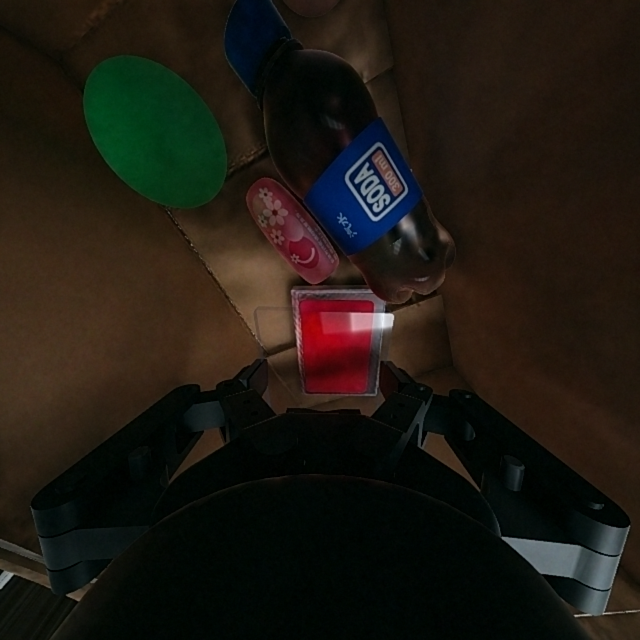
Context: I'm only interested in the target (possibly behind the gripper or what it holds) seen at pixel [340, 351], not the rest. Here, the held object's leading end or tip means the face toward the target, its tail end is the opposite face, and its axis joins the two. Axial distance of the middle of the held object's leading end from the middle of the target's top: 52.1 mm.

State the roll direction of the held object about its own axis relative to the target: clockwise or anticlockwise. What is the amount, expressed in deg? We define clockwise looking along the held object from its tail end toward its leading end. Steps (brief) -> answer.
Across its leading end, its midline runs from (267, 384) to (381, 387)
Matched to the target, that would run from (268, 386) to (381, 385)
So it's rolled about 2° clockwise
So: Clockwise, 2 degrees
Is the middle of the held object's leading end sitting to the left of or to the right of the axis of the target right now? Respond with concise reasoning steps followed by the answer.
Leading end at (324, 386), target at (340, 351)
Gap along the axis ≈ 52.1 mm
Pushed straight on, it lands at (324, 345)
Its miss has a component of 15.0 px to the left
Scale that way ≈ 1.03 px/mm
Offset = 15.0 / 1.03 = 14.6 mm
So: Left
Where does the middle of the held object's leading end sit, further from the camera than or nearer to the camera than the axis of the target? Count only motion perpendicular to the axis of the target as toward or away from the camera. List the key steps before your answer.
Leading end at (324, 386), target at (340, 351)
Gap along the axis ≈ 52.1 mm
Pushed straight on, it lands at (324, 345)
Its miss has a component of 6.5 px nearer to the camera
Scale that way ≈ 0.84 px/mm
Offset = 6.5 / 0.84 = 7.7 mm
So: Nearer
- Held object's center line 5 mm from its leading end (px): (324, 391)
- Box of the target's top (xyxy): [295, 292, 388, 395]
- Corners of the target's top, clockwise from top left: (295, 294), (388, 292), (374, 395), (304, 395)
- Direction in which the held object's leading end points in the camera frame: [0.02, -0.46, 0.89]
